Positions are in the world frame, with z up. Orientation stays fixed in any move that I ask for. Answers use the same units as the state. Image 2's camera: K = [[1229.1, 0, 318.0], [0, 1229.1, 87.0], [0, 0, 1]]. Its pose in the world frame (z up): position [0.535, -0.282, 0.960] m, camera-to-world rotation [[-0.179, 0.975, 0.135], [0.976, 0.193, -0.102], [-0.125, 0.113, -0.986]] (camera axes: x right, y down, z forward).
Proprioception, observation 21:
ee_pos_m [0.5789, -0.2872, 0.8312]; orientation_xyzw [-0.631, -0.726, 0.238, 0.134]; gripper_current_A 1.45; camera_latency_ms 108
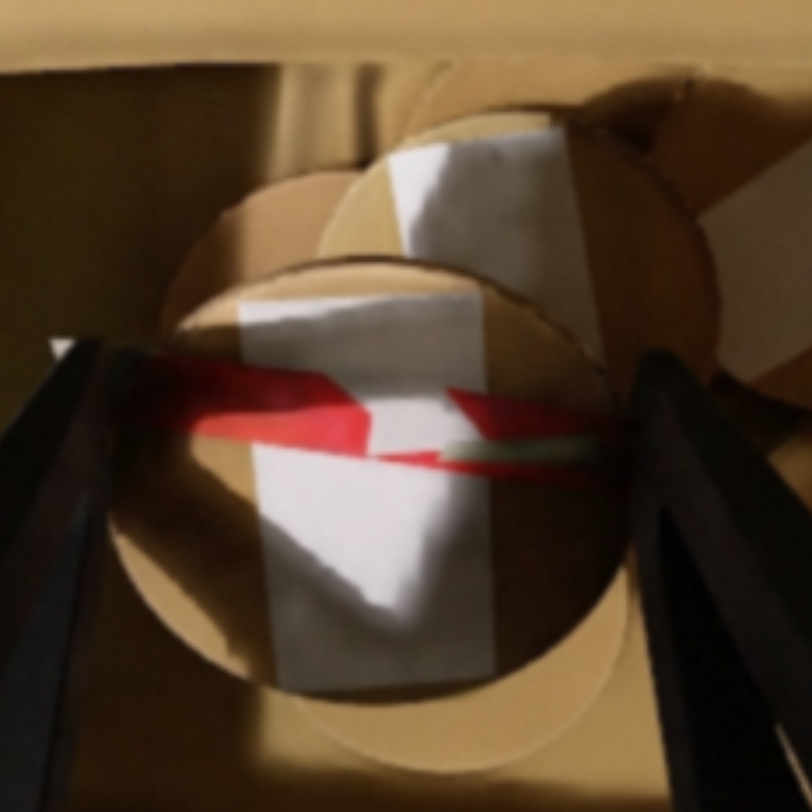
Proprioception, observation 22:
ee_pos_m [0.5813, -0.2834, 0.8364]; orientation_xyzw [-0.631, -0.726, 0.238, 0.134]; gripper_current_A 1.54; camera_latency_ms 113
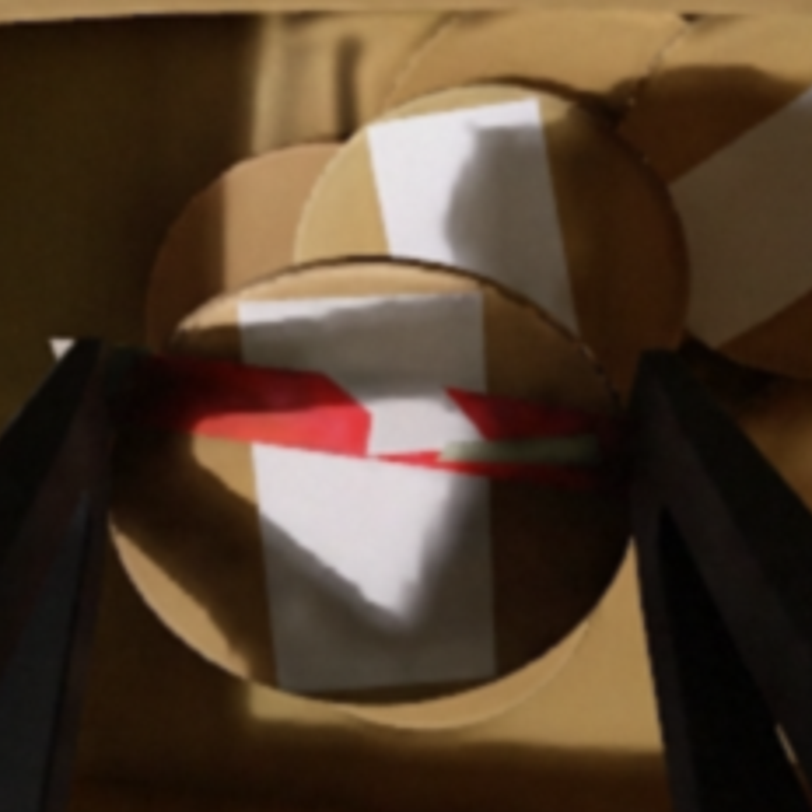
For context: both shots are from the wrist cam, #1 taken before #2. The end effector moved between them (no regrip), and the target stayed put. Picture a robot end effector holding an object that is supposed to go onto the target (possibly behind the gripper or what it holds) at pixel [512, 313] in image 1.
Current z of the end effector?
0.8364 m
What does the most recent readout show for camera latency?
113 ms
